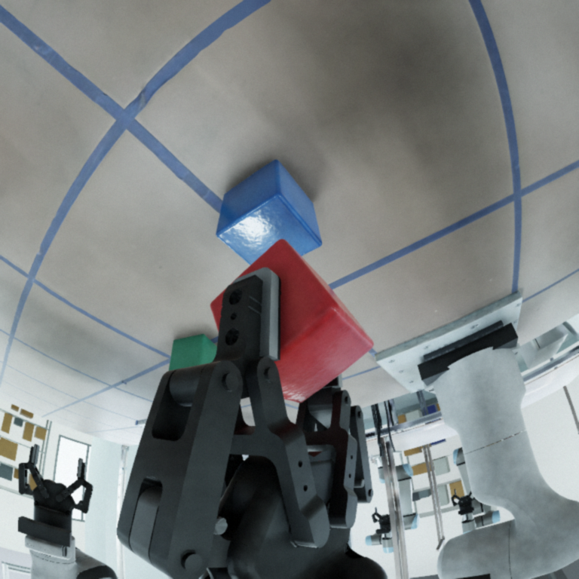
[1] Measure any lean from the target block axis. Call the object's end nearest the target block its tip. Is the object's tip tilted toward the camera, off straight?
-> No.

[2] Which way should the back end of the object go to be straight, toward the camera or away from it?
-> Away from the camera, by 8°.

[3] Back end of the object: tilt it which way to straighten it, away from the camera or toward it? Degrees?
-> Away from the camera, 8°

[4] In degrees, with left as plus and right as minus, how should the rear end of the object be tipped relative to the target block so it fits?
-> +20°
